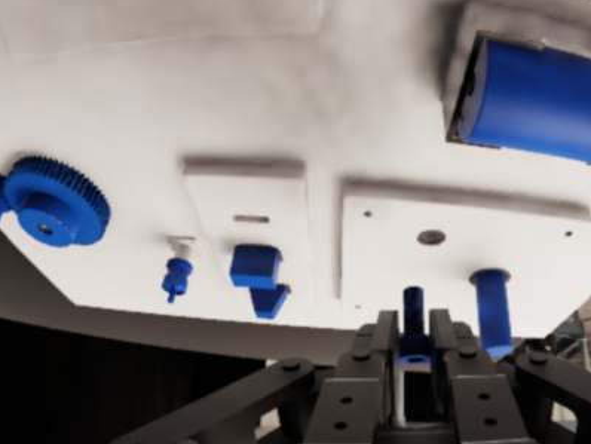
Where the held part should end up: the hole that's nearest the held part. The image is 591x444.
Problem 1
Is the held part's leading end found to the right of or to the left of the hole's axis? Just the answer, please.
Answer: left

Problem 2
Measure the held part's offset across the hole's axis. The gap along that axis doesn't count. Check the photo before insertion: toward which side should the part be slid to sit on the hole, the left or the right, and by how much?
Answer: The right, 8.2 mm

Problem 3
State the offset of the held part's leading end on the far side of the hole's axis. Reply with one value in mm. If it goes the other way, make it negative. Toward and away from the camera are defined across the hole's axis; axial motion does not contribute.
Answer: -7.7

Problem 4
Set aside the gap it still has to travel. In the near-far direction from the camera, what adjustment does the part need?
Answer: Move it farther from the camera.

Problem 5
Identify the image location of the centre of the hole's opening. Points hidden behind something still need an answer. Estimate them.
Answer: [431, 238]

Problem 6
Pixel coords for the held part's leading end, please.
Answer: [413, 290]

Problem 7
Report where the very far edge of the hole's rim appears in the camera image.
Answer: [431, 243]

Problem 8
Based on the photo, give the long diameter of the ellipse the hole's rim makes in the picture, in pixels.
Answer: 20 px

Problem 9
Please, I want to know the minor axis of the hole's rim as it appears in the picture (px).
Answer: 11 px

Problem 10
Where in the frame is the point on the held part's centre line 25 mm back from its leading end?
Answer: [414, 351]

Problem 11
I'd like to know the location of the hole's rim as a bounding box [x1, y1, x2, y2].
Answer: [421, 232, 441, 243]

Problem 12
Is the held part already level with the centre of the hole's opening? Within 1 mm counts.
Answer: no

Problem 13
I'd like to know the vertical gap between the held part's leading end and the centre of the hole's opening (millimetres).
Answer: 29.5 mm

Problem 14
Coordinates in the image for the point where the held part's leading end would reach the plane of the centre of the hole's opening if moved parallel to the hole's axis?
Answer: [412, 228]

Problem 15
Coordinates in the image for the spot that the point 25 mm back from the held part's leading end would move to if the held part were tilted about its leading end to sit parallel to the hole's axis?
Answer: [413, 350]
